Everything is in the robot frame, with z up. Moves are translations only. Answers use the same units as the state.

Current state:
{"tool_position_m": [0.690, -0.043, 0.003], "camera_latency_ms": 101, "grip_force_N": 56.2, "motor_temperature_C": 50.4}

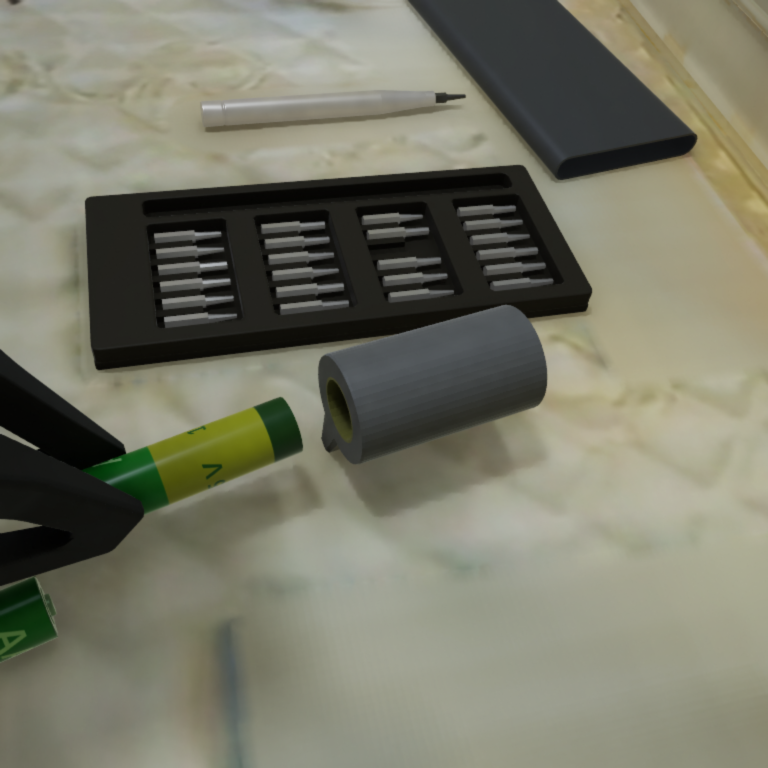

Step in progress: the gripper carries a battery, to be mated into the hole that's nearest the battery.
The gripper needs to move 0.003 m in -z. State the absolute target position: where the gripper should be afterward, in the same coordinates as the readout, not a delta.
[0.690, -0.043, 0.000]
